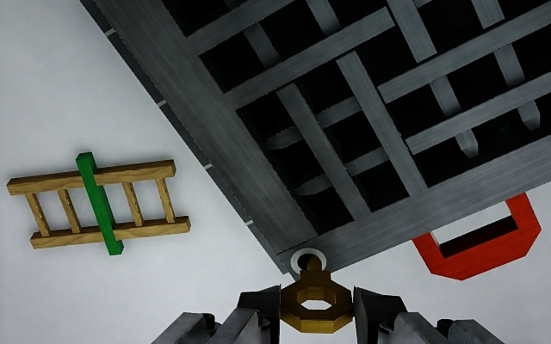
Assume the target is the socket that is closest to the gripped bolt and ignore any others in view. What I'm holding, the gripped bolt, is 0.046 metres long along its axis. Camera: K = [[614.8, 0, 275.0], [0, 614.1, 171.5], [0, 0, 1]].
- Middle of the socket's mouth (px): (308, 262)
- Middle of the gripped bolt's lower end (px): (314, 258)
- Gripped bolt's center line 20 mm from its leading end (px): (315, 285)
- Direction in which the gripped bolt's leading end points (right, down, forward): [0.04, -0.39, 0.92]
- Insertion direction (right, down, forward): [0.03, -0.51, 0.86]
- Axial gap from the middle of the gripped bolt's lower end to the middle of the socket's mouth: 1.6 mm
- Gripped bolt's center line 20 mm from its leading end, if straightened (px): (315, 291)
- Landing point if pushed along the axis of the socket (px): (314, 256)
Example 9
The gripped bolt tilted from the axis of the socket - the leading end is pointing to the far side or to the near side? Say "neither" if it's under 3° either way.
Far side
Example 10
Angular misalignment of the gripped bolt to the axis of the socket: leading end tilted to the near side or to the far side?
Far side
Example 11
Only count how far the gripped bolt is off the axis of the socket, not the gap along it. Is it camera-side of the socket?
Yes.
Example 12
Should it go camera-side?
No.
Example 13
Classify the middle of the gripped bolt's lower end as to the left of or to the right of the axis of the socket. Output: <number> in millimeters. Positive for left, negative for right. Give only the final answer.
-2.4
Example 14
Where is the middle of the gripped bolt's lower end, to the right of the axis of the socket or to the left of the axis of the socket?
Right
